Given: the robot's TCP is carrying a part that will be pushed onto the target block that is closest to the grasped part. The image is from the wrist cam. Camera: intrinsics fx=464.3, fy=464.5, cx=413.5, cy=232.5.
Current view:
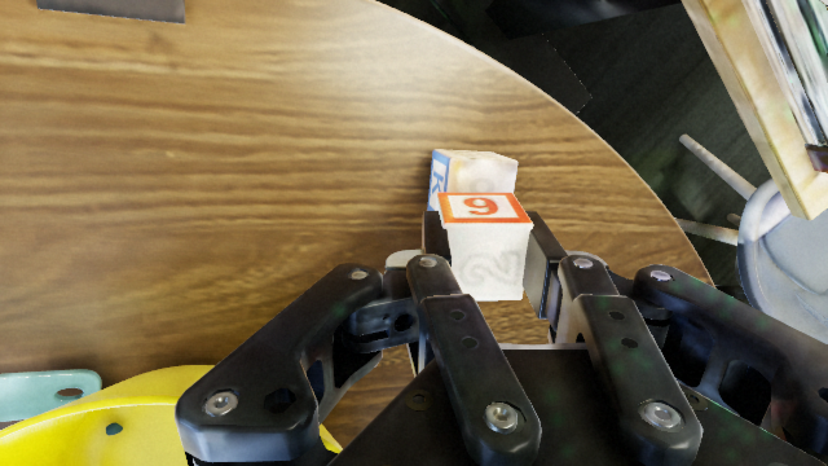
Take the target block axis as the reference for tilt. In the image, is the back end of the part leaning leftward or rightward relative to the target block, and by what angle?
Leftward, 9°
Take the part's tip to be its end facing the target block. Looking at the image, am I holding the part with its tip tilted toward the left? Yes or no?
No
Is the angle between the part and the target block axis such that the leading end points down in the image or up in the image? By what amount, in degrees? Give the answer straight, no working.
Up, 7°
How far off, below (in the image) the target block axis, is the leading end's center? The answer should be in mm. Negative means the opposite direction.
+11.3
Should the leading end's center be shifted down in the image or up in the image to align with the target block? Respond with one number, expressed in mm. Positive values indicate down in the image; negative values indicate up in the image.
-11.3
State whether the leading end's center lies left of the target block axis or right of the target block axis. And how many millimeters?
Left, 5.5 mm
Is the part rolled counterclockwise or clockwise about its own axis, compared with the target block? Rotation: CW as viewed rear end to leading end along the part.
Counterclockwise
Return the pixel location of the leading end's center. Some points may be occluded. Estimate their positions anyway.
x=471, y=227
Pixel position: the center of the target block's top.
x=480, y=195
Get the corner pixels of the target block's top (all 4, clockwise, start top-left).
x=449, y=157, x=519, y=160, x=509, y=229, x=442, y=228
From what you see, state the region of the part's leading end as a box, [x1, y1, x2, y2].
[431, 190, 513, 261]
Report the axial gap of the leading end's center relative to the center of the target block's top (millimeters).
6.5 mm
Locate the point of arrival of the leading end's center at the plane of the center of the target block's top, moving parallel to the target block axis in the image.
x=466, y=222
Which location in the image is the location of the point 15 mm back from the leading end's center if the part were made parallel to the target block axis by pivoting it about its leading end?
x=483, y=239
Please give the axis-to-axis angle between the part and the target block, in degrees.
11°
